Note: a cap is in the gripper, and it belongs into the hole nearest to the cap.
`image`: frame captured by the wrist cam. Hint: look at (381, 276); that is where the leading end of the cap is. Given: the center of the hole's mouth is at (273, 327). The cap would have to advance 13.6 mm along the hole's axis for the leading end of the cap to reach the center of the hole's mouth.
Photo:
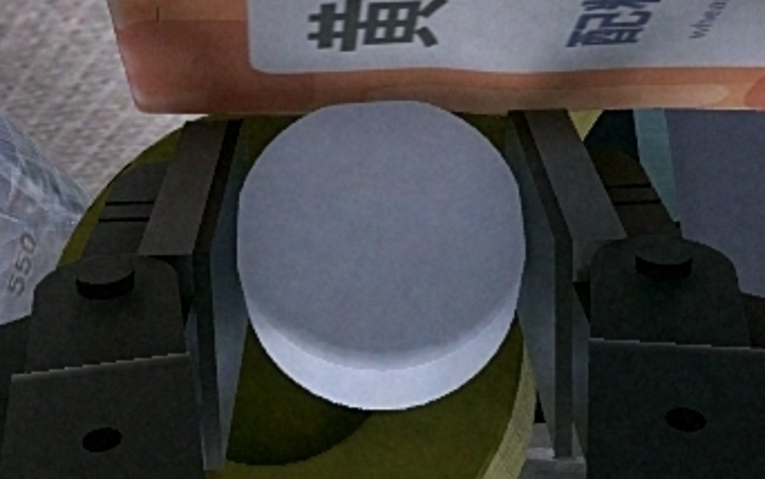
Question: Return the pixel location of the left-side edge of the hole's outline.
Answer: (147, 331)
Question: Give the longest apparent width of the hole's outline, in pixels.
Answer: 271
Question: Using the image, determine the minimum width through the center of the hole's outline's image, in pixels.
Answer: 249
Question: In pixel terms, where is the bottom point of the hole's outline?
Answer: (269, 466)
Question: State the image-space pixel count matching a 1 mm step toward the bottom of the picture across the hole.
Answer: 8.1
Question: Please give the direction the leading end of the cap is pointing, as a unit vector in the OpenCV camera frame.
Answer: [0.02, 0.61, 0.79]
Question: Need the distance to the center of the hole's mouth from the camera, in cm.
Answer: 17.5 cm
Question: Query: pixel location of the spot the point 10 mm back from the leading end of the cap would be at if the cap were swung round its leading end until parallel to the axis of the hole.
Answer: (368, 252)
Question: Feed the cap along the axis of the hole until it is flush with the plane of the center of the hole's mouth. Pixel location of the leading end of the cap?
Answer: (397, 304)
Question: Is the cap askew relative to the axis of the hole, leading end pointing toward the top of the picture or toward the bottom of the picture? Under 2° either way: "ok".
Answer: Down
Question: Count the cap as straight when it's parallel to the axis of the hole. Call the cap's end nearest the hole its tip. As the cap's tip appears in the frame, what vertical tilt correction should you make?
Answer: Tip tilted up
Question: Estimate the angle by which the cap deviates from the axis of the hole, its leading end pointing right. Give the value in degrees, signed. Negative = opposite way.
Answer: -8
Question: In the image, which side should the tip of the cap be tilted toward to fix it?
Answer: Right
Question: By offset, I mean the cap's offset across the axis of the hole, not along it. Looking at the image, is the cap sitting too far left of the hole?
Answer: No
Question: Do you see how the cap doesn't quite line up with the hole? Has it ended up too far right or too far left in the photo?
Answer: It's ended up too far right.
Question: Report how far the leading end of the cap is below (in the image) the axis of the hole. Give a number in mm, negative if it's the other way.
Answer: -2.2
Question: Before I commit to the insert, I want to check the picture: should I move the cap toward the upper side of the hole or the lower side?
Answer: Move it toward the lower side in the picture.
